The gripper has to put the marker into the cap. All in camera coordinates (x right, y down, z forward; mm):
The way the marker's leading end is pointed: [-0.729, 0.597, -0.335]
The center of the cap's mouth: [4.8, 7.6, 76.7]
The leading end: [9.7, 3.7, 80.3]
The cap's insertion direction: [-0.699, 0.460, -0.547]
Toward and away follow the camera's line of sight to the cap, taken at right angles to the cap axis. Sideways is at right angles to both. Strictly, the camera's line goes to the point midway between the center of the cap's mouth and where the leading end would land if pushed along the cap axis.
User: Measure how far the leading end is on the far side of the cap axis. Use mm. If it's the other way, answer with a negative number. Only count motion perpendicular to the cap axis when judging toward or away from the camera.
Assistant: -0.5
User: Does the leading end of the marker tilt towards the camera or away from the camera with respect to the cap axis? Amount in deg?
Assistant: 14° away
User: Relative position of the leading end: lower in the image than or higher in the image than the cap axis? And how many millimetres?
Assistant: 0.5 mm higher
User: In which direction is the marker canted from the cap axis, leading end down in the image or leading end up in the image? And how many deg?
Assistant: 4° down
